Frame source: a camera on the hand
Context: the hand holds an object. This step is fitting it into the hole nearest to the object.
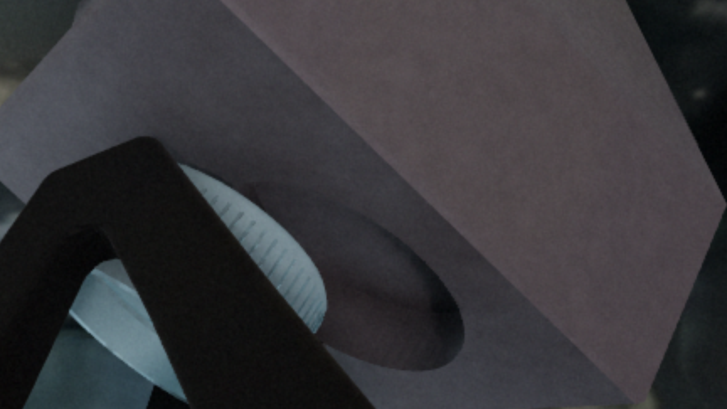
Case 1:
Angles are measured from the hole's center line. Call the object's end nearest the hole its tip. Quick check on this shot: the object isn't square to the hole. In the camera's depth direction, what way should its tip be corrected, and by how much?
Away from the camera, 5°
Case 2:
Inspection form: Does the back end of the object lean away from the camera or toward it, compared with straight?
The back end leans 5° away from the camera.
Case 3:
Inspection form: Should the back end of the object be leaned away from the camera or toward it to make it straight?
The back end should be leaned 5° toward the camera.
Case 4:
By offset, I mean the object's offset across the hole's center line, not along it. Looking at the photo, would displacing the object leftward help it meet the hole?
No
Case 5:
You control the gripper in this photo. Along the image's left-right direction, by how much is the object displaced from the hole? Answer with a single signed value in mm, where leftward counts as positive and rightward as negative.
+13.6 mm
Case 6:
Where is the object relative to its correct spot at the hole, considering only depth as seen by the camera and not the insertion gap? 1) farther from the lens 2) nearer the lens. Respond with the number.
2
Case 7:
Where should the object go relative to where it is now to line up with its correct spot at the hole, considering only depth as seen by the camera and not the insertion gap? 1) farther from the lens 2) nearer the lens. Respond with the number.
1
